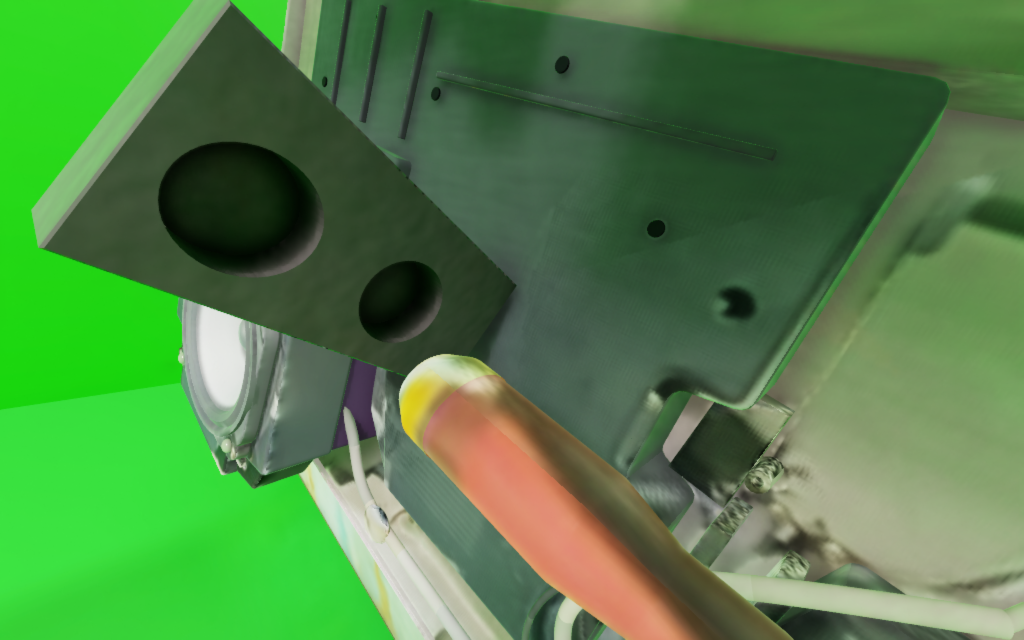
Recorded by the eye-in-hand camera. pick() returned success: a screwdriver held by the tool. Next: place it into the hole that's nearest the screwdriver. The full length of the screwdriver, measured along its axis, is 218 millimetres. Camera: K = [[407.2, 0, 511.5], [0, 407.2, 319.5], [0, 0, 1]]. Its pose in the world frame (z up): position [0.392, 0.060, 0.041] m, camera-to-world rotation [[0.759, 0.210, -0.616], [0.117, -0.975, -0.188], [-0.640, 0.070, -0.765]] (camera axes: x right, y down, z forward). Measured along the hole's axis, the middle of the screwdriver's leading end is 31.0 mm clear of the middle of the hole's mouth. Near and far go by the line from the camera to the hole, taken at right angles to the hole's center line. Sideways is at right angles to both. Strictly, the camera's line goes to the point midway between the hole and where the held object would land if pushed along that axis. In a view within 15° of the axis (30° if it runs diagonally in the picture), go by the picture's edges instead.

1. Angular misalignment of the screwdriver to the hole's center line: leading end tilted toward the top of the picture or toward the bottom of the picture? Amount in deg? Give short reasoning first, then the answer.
Leading end at (431, 383)
50 mm back along its center line: (562, 510)
If it were straight, that would be at (564, 505)
The difference has a component of 5.8 px toward the bottom of the picture
At about 4.63 px/mm, that's 5.8 / 4.63 = 1.3 mm
Its back end leans asin(1.3 / 50) = 1° that way, so its leading end points toward the top of the picture
Final answer: 1° up
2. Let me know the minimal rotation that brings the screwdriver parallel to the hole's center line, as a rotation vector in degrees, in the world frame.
[0, -1, 2]
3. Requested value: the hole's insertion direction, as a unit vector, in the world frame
[-0.96, 0.26, 0.00]
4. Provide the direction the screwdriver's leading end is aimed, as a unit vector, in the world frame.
[-0.95, 0.30, 0.01]
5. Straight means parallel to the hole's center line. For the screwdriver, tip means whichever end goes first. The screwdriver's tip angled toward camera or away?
toward
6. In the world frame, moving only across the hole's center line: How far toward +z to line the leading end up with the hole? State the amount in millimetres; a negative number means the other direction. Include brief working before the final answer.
Move toward the bottom of the picture ≈ -13.2 mm, along [-0.21, -0.77, 0.60]
Move further from the camera ≈ 0.8 mm, along [-0.16, -0.58, -0.80]
z: -13.2 × 0.6 + 0.8 × -0.8 = -8.6 mm
Final answer: -8.6
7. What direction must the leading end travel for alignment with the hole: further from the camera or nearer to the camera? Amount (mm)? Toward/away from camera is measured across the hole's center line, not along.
0.8 mm further
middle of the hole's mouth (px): (404, 303)
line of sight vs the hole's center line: 44°
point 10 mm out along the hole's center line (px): (421, 317)
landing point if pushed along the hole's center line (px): (375, 332)
